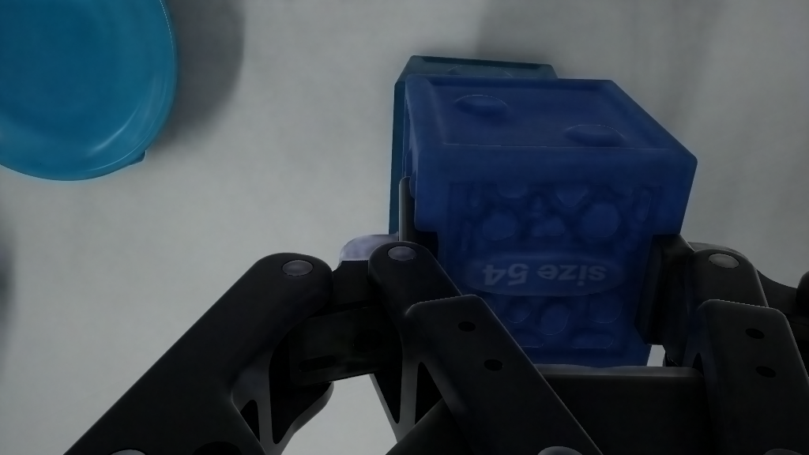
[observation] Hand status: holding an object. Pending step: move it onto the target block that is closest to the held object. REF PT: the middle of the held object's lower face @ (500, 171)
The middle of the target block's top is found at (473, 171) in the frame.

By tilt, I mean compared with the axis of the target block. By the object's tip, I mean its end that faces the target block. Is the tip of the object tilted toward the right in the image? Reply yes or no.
no
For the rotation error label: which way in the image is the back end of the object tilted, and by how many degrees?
Right, 6.5°
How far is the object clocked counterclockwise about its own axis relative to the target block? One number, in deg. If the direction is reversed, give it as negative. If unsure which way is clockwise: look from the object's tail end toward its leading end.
0.2
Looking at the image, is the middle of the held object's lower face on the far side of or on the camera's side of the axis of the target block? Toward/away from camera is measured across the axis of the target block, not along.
camera's side
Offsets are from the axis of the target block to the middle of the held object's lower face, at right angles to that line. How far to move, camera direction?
10.9 mm away from the camera.
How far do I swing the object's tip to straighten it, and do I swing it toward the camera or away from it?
6.6°, away from the camera
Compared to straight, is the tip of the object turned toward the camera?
Yes
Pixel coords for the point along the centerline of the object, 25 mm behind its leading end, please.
(515, 213)
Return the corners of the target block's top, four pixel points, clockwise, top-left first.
(394, 81), (568, 92), (547, 254), (387, 242)
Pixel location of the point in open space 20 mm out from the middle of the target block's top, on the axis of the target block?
(473, 191)
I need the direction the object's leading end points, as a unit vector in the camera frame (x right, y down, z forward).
[-0.03, -0.47, 0.88]
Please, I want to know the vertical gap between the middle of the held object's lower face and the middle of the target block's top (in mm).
35.6
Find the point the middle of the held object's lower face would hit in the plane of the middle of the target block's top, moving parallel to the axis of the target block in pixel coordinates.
(496, 137)
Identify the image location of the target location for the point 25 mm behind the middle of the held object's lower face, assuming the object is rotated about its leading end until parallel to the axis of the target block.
(503, 203)
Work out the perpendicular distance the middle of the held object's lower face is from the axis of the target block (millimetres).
13.4
